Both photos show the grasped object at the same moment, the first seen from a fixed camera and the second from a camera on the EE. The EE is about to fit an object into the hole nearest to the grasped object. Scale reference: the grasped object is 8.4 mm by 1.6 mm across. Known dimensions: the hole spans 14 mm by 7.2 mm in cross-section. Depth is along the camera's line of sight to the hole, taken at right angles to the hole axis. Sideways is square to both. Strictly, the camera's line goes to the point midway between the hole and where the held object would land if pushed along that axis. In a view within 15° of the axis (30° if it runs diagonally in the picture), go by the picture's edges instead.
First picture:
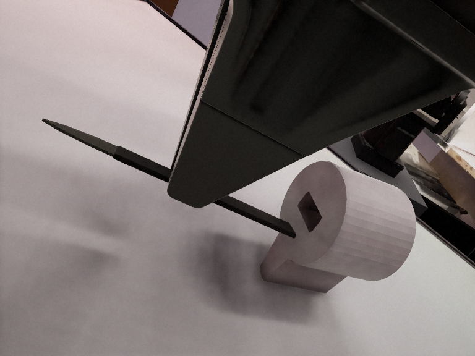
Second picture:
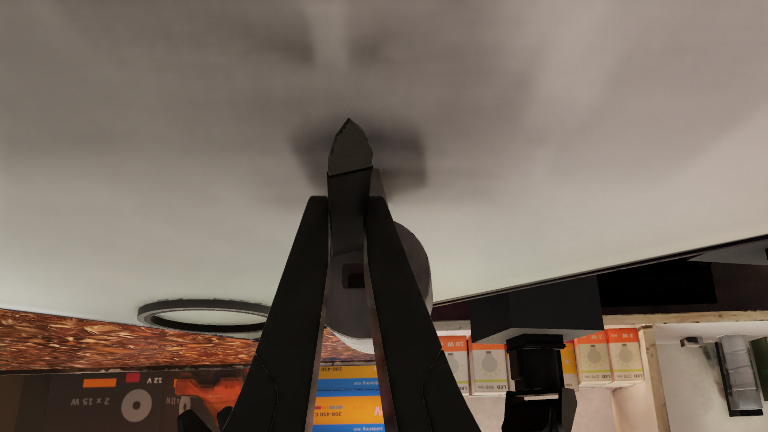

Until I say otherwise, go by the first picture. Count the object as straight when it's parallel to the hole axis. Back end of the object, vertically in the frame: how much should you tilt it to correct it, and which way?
8°, down
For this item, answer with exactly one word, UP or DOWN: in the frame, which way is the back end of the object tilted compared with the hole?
UP
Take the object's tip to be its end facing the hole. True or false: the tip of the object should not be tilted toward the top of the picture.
False
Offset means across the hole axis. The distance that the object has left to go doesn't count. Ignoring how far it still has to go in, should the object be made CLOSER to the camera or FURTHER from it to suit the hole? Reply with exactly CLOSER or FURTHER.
FURTHER
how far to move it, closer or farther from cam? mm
farther, 1 mm
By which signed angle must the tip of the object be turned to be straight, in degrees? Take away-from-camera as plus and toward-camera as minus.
+6°
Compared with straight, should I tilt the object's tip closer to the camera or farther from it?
Farther from the camera.
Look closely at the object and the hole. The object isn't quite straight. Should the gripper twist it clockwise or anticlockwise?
clockwise
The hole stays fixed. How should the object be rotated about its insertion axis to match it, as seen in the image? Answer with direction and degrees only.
clockwise 15 degrees
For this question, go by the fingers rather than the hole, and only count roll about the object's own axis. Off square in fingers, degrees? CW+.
-13°
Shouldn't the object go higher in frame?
Yes
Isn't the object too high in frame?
No
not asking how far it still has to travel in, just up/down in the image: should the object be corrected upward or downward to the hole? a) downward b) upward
b
